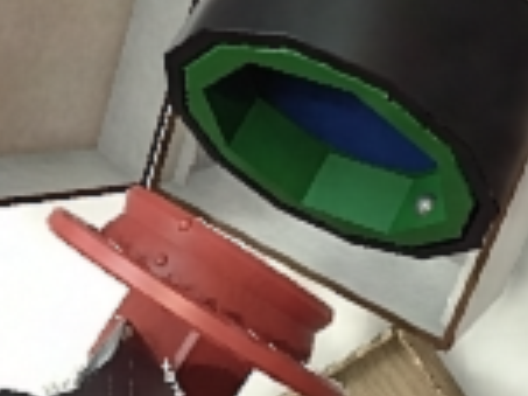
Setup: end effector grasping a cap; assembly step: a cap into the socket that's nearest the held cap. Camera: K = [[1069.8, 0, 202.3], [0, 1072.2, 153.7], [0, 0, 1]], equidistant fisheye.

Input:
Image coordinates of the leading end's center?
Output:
[235, 248]

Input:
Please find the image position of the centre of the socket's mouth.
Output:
[322, 154]

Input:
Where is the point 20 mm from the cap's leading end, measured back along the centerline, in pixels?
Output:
[170, 349]

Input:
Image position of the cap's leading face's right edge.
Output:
[340, 314]

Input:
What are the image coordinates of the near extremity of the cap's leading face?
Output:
[234, 241]

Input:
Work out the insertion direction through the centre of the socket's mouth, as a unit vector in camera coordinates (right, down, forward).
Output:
[0.48, -0.79, 0.38]

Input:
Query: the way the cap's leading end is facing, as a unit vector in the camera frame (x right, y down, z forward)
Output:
[0.54, -0.84, 0.09]

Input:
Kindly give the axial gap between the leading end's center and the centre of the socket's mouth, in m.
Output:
0.0181 m

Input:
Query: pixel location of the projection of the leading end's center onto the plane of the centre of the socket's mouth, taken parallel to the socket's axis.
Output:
[284, 162]

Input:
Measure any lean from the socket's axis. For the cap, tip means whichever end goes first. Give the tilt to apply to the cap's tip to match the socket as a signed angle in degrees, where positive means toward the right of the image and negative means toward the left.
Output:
-2.8°

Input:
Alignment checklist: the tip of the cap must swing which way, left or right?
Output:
left

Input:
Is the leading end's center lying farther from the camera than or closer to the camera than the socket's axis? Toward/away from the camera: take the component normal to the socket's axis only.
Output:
farther

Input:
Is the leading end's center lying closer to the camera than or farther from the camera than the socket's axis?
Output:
farther

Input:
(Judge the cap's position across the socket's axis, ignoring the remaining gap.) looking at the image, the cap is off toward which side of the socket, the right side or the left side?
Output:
the left side

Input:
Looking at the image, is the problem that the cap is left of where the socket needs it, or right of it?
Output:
It's left of it.

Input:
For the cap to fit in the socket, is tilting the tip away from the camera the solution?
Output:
Yes
